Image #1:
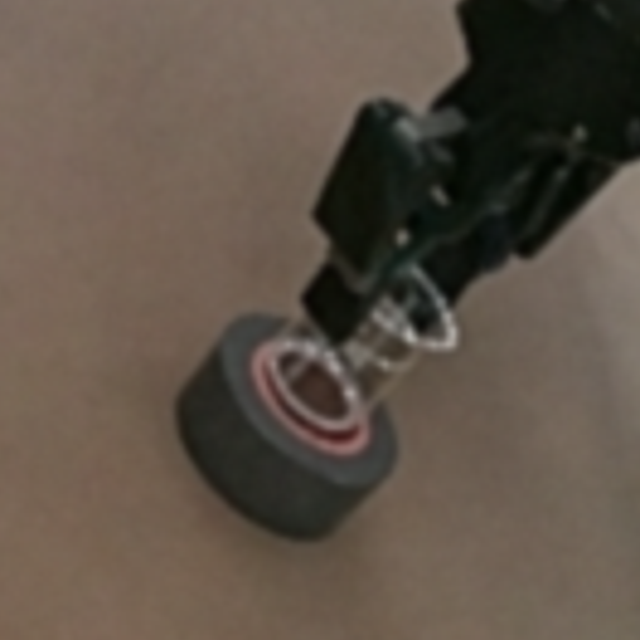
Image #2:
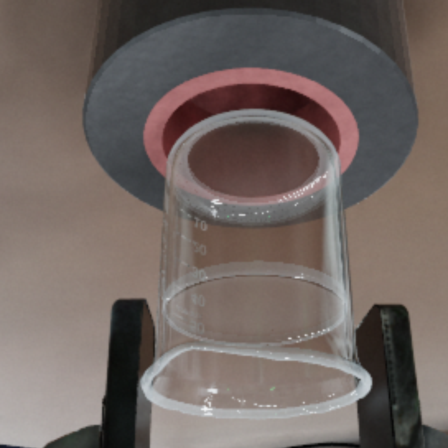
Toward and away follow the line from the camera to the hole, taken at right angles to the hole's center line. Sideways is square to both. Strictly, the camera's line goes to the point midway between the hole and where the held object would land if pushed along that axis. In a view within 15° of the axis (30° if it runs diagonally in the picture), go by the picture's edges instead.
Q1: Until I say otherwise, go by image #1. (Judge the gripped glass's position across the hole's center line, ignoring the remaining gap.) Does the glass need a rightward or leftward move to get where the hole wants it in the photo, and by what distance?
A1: Rightward, 2.1 mm
